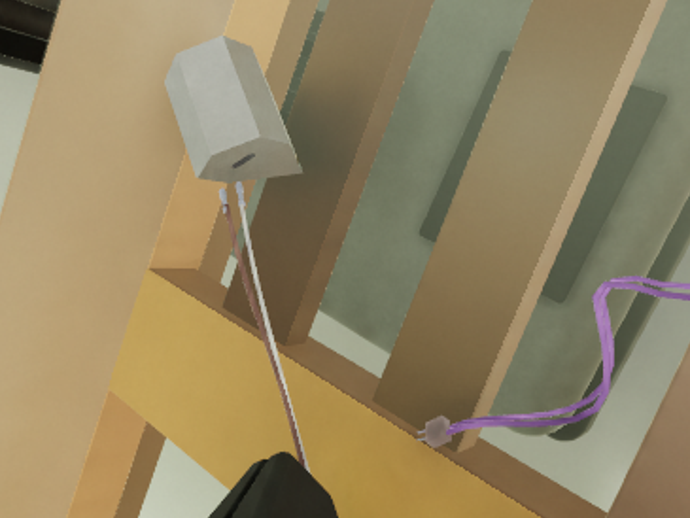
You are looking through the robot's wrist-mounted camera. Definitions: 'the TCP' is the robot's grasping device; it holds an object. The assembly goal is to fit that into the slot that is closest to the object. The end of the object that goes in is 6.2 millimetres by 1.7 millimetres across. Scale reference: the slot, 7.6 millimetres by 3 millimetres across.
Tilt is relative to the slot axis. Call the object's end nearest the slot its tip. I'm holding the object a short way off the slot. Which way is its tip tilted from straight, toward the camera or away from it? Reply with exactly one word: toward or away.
away

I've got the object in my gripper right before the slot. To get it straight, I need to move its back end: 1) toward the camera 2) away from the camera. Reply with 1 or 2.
2

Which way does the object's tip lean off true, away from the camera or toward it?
Away

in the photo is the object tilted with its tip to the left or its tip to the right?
right

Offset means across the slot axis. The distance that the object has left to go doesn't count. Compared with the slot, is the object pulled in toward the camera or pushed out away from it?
Pushed out

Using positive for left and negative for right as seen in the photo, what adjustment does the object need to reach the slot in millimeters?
-5 mm

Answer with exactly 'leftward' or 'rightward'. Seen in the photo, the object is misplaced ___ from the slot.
leftward

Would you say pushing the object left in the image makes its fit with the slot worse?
Yes
